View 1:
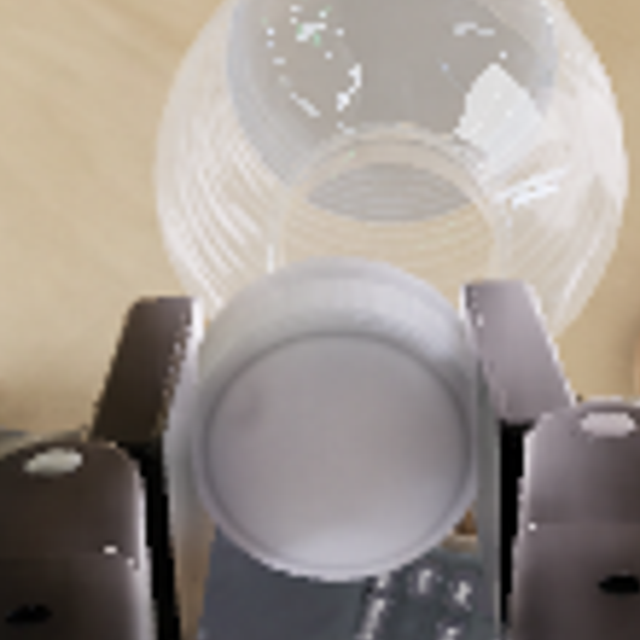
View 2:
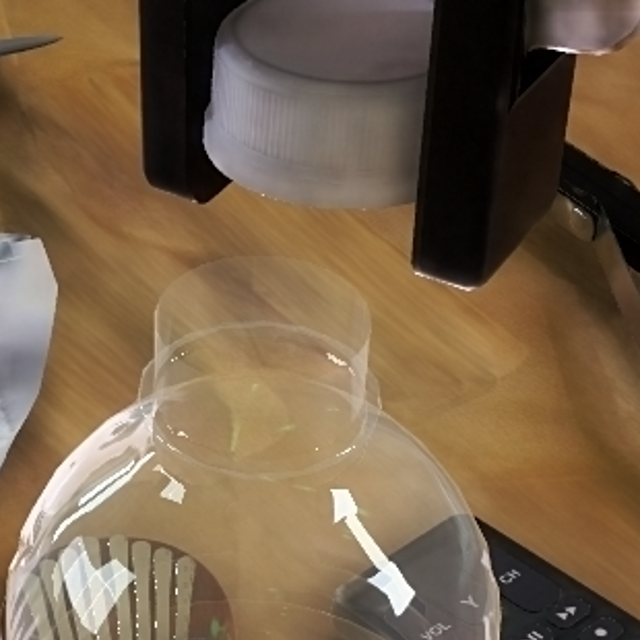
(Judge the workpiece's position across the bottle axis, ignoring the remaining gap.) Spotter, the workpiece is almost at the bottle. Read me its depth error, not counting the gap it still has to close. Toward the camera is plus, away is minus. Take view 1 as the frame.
-6.6 mm
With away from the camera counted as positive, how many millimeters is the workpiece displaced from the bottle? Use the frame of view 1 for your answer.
6.6 mm
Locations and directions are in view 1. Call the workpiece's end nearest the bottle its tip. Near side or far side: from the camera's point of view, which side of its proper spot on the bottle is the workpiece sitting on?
Far side
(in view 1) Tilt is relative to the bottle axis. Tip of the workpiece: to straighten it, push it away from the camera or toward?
Away
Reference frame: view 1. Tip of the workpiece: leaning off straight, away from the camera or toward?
Toward
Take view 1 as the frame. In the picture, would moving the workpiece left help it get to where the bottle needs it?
No
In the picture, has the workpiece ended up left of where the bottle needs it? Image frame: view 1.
Yes
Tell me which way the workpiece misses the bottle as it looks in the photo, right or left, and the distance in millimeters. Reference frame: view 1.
Left, 4.2 millimeters
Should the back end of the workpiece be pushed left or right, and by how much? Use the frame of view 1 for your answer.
Left, 3°
